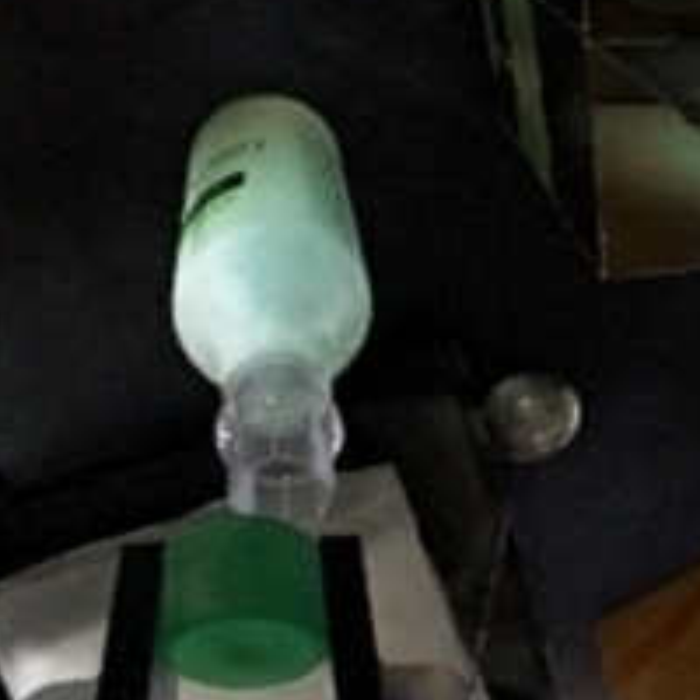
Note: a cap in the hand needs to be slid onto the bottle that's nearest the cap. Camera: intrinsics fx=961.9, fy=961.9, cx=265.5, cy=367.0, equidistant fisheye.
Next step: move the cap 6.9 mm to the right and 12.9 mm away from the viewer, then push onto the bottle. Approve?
Not yet. Tilt the cap's rear end 10 degrees toward the viewer, pivoting on its leading end. Then make that move, and slide it straight on.
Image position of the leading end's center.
(242, 555)
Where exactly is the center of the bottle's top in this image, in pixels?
(281, 495)
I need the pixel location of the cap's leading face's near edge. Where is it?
(239, 508)
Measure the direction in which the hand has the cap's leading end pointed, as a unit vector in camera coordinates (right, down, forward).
[-0.03, -0.71, 0.71]
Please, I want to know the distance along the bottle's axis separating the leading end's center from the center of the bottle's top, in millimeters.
27.7 mm
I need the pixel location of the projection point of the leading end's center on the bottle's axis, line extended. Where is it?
(287, 607)
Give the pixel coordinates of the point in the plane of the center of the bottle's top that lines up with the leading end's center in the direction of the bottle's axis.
(242, 443)
